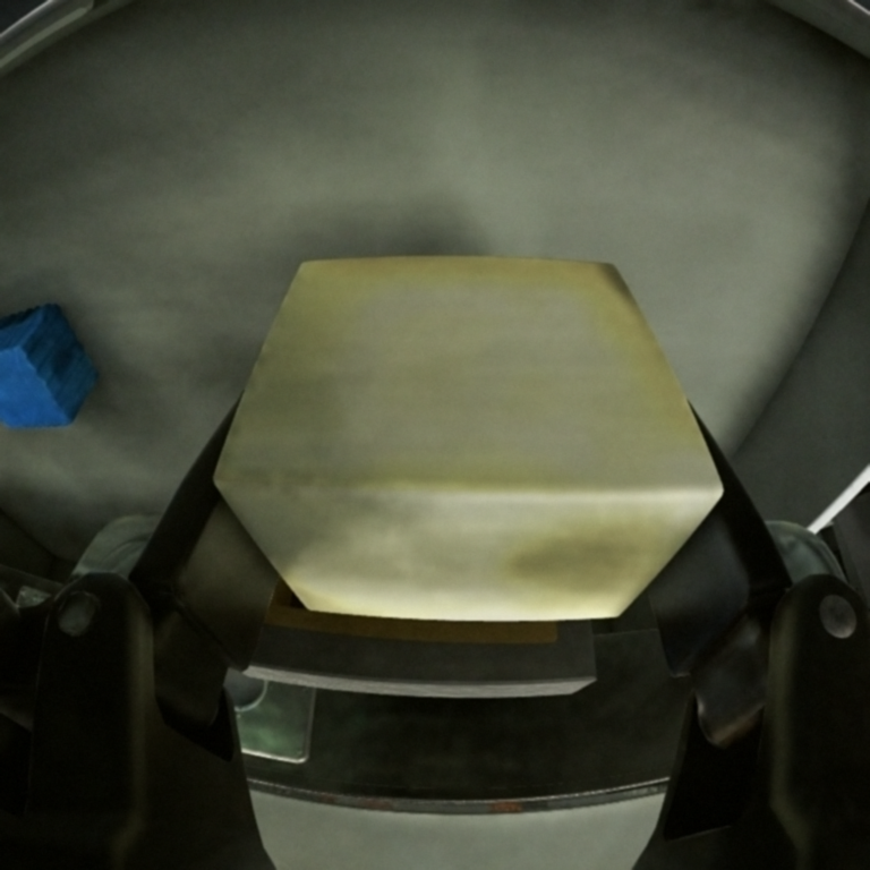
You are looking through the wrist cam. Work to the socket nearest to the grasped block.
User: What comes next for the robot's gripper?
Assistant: Shift the grasped block 12 mm to the left and 9 mm away from the viewer. Then guide it straight in.
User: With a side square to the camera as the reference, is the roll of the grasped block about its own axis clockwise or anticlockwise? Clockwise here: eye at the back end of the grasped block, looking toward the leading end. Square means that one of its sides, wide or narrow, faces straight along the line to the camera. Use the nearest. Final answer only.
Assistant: Anticlockwise
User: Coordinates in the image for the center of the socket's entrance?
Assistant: (404,521)
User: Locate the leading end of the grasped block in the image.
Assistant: (461,505)
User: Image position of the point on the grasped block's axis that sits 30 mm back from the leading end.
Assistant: (467,390)
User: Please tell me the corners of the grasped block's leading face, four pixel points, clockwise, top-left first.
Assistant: (339,413), (581,415), (619,618), (300,616)
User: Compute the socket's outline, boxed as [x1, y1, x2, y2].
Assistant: [270, 440, 530, 621]
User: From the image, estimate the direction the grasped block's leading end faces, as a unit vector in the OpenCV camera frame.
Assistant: [0.02, 0.64, 0.77]
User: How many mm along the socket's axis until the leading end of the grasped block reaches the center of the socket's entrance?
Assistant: 22 mm
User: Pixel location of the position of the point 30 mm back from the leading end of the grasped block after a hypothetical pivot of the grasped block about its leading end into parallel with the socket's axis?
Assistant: (469,387)
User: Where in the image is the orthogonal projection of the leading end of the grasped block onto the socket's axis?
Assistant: (397,467)
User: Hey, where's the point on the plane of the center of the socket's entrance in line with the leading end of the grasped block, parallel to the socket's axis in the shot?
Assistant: (458,555)
